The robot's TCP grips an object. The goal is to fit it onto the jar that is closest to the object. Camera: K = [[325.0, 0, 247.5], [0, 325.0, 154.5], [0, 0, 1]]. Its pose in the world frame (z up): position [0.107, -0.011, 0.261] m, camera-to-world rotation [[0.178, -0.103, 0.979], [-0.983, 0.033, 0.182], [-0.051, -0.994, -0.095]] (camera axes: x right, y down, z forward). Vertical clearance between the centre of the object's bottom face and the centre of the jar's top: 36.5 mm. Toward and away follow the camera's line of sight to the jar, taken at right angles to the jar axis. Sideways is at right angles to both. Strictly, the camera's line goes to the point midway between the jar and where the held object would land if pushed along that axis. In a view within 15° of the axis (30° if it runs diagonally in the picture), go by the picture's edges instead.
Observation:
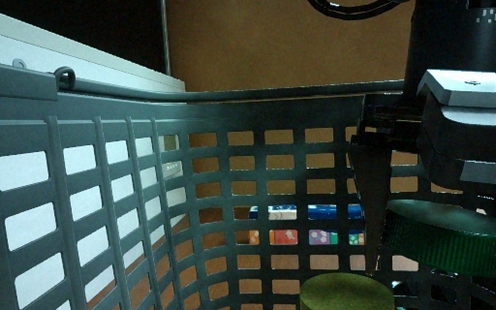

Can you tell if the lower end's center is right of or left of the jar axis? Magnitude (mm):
52.9 mm right
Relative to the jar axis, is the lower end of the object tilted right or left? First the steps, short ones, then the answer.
Lower end at (439, 248)
20 mm back along its center line: (444, 214)
If it were straight, that would be at (439, 214)
The difference has a component of 5.8 px right
At about 2.05 px/mm, that's 5.8 / 2.05 = 2.8 mm
Its rear end leans asin(2.8 / 20) = 8° that way, so its lower end points left
Answer: Left
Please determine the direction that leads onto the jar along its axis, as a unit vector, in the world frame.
[0.00, 0.00, -1.00]
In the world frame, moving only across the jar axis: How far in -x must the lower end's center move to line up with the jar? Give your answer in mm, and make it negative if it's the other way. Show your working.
Move right ≈ -52.9 mm, along [-0.22, -0.98, 0.00]
Move away from the camera ≈ 2.7 mm, along [0.98, -0.22, 0.00]
x: -52.9 × -0.22 + 2.7 × 0.98 = 14.3 mm
Answer: -14.3
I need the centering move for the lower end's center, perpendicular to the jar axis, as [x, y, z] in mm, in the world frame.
[14.4, 51.0, 0.0]
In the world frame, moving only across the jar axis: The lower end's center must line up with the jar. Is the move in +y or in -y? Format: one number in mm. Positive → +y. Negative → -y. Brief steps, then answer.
Move right ≈ -52.9 mm, along [-0.22, -0.98, 0.00]
Move away from the camera ≈ 2.7 mm, along [0.98, -0.22, 0.00]
y: -52.9 × -0.98 + 2.7 × -0.22 = 51.2 mm
Answer: 51.2
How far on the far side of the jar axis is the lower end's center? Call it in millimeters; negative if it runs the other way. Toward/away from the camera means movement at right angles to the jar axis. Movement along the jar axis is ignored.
-2.7
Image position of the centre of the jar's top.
(345, 292)
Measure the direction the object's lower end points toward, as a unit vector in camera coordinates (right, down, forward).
[-0.09, 0.99, 0.12]
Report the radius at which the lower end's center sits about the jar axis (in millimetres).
53.0
